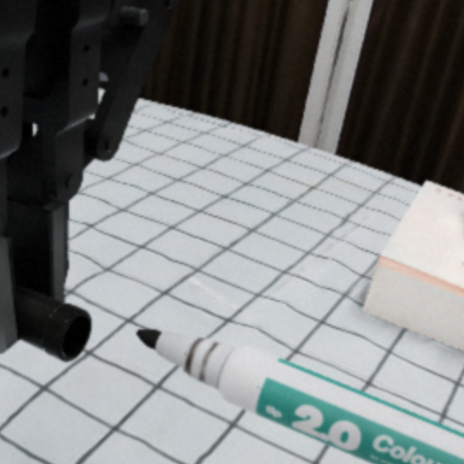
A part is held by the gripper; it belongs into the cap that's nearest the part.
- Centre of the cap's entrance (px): (76, 336)
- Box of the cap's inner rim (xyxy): [62, 315, 89, 357]
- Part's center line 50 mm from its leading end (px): (301, 400)
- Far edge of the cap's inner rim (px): (86, 340)
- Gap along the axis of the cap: 16.9 mm
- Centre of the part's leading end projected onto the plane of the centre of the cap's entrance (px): (89, 312)
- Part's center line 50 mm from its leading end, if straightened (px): (300, 399)
